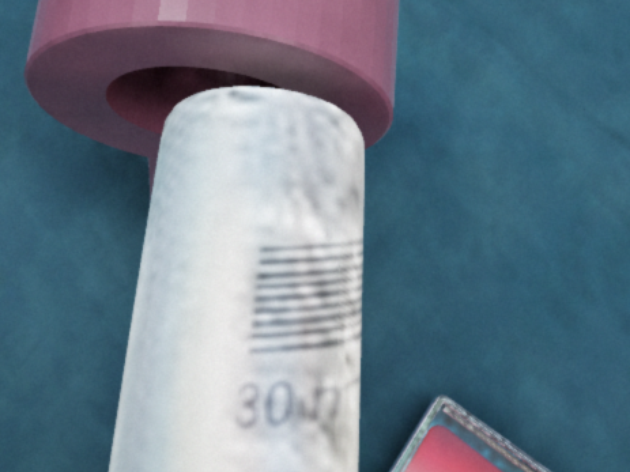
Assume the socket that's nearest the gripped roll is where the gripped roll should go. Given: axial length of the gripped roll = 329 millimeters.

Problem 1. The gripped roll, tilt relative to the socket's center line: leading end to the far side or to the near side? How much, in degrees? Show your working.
If it were straight, the gripped roll would be seen about 69° from end-on
It's seen about 63° from end-on
Its back end leans 69 - 63 = 6° to the near side, so its leading end points to the far side
Answer: far side, 6°
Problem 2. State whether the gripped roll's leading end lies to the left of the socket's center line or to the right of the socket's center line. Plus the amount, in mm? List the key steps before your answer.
Leading end at (263, 129), socket at (207, 108)
Gap along the axis ≈ 6.8 mm
Pushed straight in, it lands at (267, 94)
Its miss has a component of 58.3 px right
Scale that way ≈ 5.47 px/mm
Offset = 58.3 / 5.47 = 10.7 mm
Answer: right, 10.7 mm
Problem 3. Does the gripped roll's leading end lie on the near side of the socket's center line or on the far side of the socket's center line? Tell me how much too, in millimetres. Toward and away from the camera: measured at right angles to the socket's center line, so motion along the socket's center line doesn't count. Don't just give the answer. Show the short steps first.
Leading end at (263, 129), socket at (207, 108)
Gap along the axis ≈ 6.8 mm
Pushed straight in, it lands at (267, 94)
Its miss has a component of 21.3 px to the near side
Scale that way ≈ 2.09 px/mm
Offset = 21.3 / 2.09 = 10.2 mm
Answer: near side, 10.2 mm
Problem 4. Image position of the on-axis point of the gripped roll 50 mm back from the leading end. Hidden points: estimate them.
(237, 419)
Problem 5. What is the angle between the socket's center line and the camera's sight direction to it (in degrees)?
68°
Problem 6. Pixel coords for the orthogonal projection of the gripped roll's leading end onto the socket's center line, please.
(202, 142)
